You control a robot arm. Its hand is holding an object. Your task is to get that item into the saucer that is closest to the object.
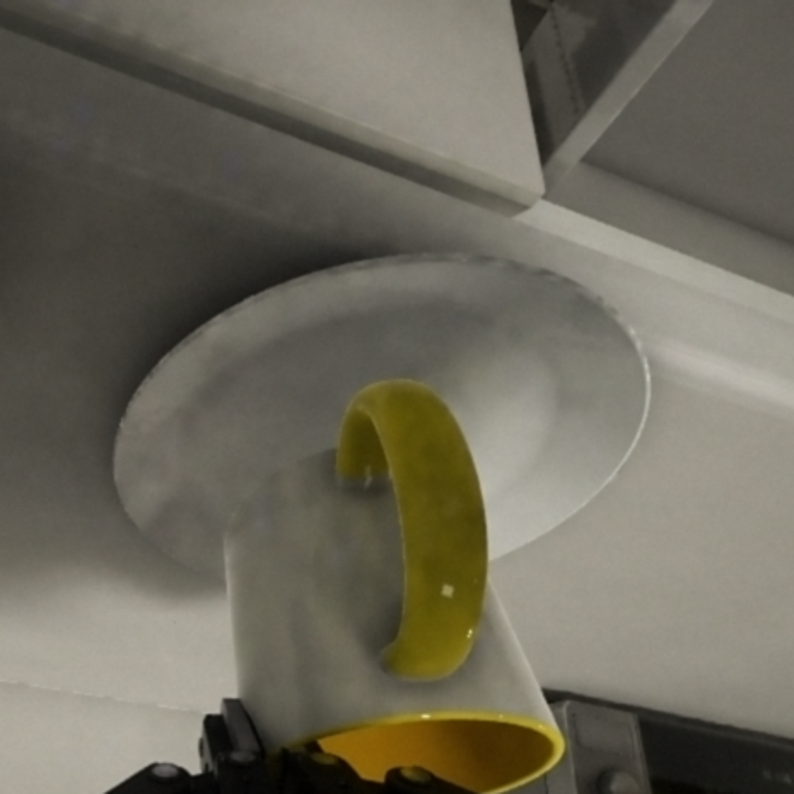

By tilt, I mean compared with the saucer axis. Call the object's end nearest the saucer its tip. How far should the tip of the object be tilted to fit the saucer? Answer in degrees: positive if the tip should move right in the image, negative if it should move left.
+9.7°

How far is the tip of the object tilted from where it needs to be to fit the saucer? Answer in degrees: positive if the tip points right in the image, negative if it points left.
-9.7°

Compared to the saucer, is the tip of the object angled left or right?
Left.

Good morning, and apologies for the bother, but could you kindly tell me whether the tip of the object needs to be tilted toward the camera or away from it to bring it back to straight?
Toward

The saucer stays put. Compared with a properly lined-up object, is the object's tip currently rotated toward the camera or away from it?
The tip is rotated 10.9° away from the camera.

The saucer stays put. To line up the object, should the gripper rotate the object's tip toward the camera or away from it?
Rotate the tip 10.9° toward the camera.

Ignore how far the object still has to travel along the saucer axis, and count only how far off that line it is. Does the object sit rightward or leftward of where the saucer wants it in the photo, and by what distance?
Leftward, 3.1 mm

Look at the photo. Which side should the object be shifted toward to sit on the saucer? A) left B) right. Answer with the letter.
B

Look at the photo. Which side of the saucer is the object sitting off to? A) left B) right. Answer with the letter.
A

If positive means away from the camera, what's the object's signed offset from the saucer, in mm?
-14.2 mm
